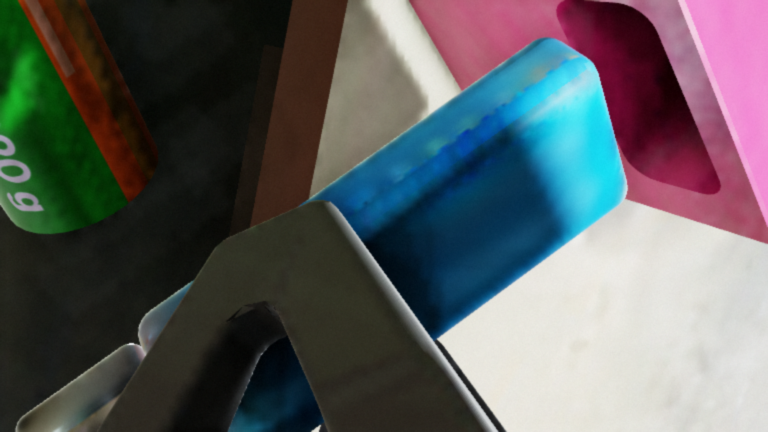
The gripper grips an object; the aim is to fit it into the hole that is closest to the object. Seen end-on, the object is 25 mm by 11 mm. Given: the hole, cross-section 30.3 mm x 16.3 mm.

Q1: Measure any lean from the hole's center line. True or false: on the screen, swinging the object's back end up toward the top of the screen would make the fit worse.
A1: True

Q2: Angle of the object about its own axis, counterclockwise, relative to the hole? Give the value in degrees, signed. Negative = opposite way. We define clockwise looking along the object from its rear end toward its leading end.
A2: -13

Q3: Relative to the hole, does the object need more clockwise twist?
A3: No.

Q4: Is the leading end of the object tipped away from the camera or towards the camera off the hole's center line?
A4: Towards

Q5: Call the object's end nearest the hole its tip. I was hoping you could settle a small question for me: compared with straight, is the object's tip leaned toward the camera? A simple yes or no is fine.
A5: Yes

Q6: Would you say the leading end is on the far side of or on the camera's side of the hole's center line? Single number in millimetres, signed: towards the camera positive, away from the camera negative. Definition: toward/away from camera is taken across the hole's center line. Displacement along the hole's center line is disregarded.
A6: -0.1

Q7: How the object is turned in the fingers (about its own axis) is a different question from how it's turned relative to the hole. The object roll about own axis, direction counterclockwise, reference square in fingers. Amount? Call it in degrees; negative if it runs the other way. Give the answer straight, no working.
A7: -4
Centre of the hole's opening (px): [638, 100]
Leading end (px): [595, 114]
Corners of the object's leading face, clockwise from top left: [547, 23], [602, 57], [638, 197], [589, 159]
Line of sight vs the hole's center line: 60°
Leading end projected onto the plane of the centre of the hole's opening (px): [623, 86]
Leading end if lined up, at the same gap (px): [610, 128]
